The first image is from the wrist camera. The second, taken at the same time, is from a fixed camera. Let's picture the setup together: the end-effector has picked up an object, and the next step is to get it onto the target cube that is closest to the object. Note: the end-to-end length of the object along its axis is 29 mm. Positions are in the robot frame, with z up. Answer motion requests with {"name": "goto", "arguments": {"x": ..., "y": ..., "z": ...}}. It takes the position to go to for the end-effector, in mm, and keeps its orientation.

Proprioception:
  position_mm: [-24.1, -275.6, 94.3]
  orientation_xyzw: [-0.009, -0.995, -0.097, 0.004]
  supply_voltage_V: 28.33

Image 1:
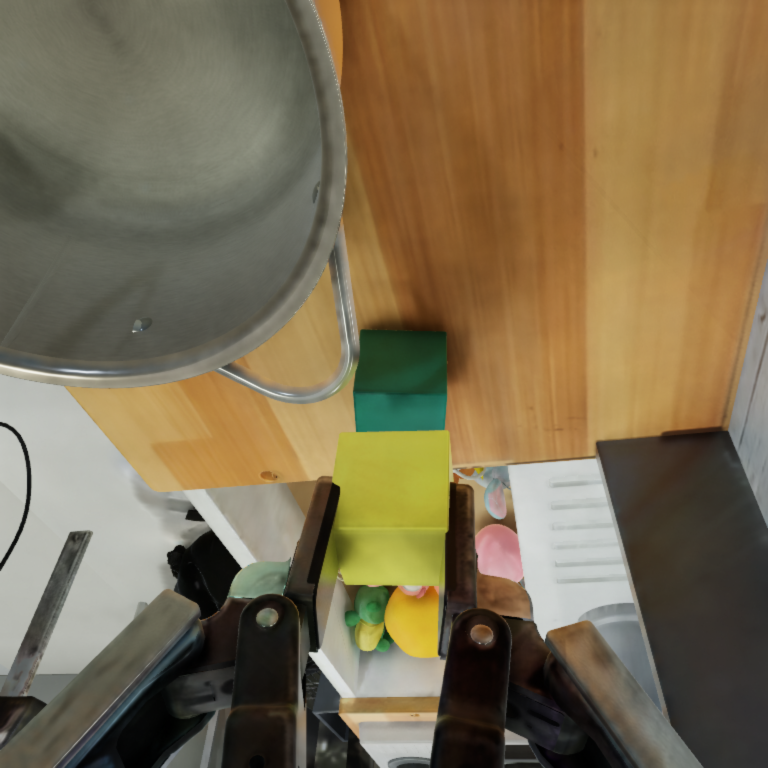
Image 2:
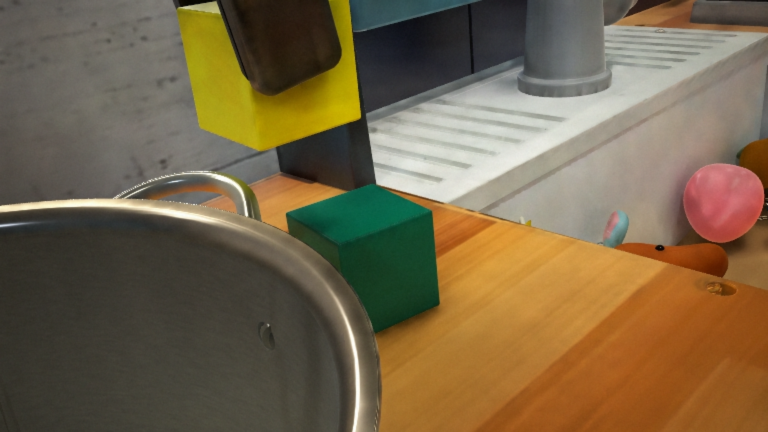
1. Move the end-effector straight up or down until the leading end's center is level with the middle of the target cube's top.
{"name": "goto", "arguments": {"x": -24.1, "y": -275.6, "z": 65.7}}

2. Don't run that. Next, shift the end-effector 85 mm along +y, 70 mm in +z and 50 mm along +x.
{"name": "goto", "arguments": {"x": 25.9, "y": -190.6, "z": 164.3}}

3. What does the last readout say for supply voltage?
28.33 V
